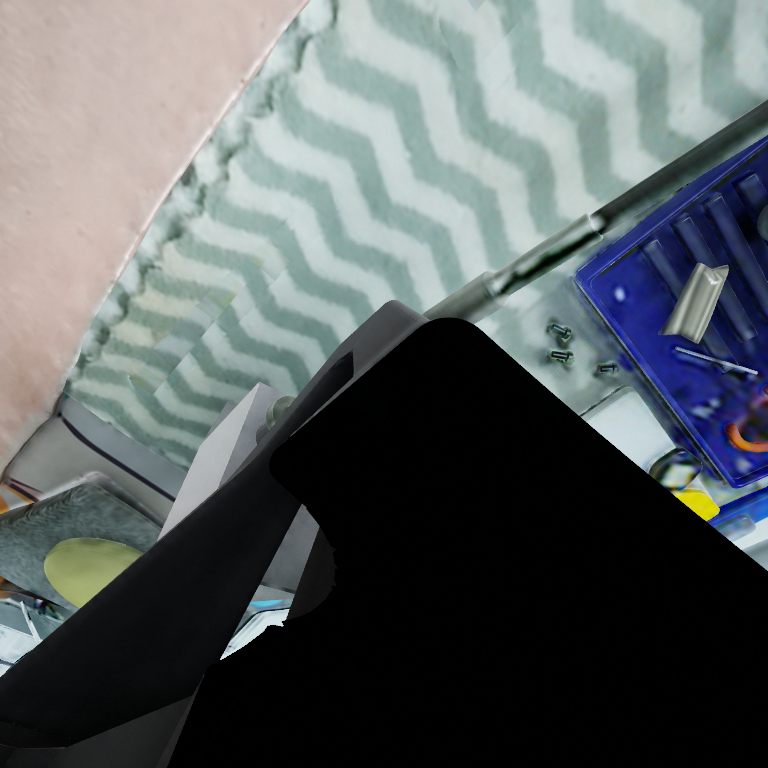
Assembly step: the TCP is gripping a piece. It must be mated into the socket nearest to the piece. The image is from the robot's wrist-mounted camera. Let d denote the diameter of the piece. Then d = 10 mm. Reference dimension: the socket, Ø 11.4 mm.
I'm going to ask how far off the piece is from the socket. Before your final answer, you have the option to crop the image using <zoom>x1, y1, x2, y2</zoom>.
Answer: <zoom>220, 380, 320, 480</zoom>
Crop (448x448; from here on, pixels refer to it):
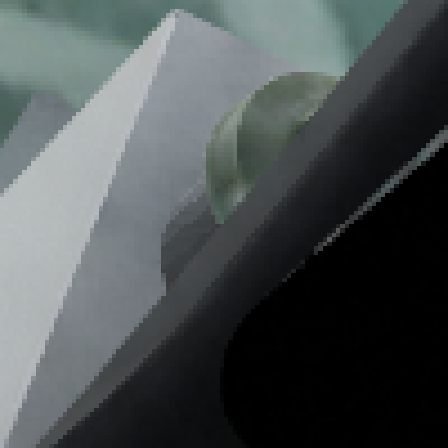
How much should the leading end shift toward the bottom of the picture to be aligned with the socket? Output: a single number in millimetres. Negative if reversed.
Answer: 1.6
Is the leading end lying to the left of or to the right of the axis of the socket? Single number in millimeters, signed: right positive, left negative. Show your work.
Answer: Leading end at [285, 188], socket at [263, 265]
Gap along the axis ≈ 6.9 mm
Pushed straight in, it lands at [233, 230]
Its miss has a component of 34.7 px left
Scale that way ≈ 17.75 px/mm
Offset = 34.7 / 17.75 = 2.0 mm
So: -2.0
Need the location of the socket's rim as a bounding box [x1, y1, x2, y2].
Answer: [160, 166, 359, 368]
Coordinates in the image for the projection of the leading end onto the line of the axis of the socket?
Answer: [316, 225]
